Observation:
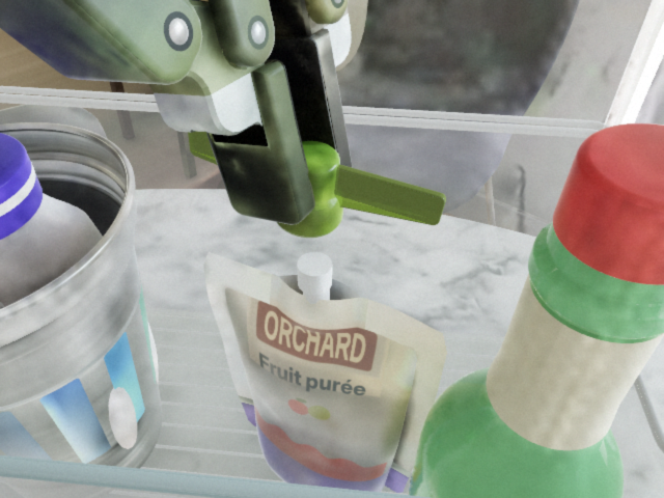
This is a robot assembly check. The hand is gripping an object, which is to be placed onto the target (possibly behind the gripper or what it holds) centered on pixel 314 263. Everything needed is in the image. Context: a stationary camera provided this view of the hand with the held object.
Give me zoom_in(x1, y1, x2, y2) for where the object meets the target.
zoom_in(210, 90, 400, 280)
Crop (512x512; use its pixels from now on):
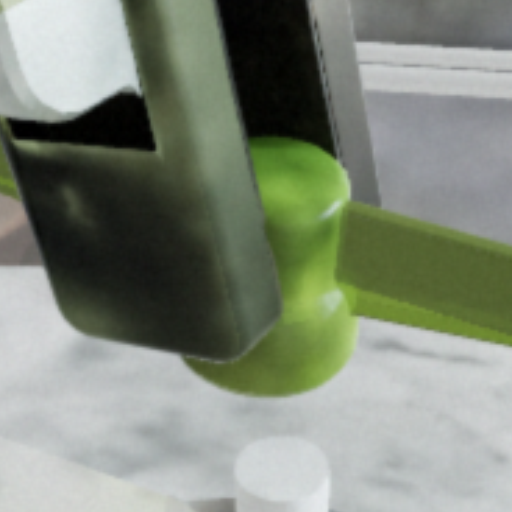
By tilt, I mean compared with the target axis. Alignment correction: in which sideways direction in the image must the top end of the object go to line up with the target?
Left
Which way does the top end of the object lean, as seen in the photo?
Right
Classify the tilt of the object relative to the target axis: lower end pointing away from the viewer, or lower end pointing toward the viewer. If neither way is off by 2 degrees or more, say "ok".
Away
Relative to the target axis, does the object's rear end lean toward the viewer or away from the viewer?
Toward
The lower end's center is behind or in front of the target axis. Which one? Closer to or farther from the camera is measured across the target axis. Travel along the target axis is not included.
Behind
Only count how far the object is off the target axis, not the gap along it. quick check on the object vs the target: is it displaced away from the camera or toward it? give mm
away from the camera, 1.6 mm
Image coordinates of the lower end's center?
(261, 347)
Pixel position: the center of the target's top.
(282, 467)
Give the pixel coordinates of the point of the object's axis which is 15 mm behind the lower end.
(271, 223)
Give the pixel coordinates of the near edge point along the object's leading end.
(261, 409)
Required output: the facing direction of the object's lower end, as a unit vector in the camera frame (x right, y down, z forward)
[-0.09, 0.70, 0.71]
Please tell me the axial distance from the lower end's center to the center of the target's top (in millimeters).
14.6
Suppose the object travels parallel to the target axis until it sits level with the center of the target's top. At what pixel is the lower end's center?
(263, 457)
